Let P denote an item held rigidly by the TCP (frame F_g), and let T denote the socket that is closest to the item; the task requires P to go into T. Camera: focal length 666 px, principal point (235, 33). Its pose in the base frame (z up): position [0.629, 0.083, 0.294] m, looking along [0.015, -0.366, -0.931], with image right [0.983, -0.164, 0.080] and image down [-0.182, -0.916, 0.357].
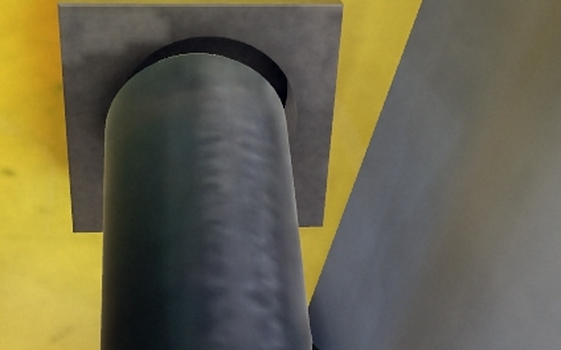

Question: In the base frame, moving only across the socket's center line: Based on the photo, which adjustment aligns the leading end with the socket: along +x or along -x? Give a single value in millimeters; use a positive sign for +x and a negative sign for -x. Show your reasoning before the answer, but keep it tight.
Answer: Move right ≈ 4.6 mm, along [0.99, -0.12, 0.00]
Move farther from the camera ≈ 0.5 mm, along [-0.12, -0.99, 0.00]
x: 4.6 × 0.99 + 0.5 × -0.12 = 4.5 mm
Final answer: 4.5
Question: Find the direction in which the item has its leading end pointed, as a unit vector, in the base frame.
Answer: [0.01, 0.09, -1.00]
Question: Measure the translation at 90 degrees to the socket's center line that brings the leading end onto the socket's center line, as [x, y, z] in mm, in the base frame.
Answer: [4.5, -1.1, 0.0]
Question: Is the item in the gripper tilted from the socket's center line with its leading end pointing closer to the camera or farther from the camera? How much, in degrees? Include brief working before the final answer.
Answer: Leading end at (196, 126)
50 mm back along its center line: (200, 208)
If it were straight, that would be at (200, 197)
The difference has a component of 10.7 px farther from the camera
At about 2.43 px/mm, that's 10.7 / 2.43 = 4.4 mm
Its tail end leans asin(4.4 / 50) = 5° that way, so its leading end points closer to the camera
Final answer: 5 deg closer
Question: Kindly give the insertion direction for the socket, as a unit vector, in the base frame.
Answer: [0.00, 0.00, -1.00]
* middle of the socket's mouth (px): (207, 121)
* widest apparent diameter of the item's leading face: 170 px
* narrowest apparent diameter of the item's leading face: 142 px
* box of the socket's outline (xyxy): [114, 36, 296, 198]
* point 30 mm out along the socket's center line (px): (210, 159)
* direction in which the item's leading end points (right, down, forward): [-0.08, -0.44, 0.90]
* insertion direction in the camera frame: [-0.08, -0.36, 0.93]
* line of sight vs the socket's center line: 29 deg
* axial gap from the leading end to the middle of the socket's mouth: 4.9 mm
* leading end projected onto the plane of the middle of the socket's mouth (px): (196, 121)
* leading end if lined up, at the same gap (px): (207, 127)
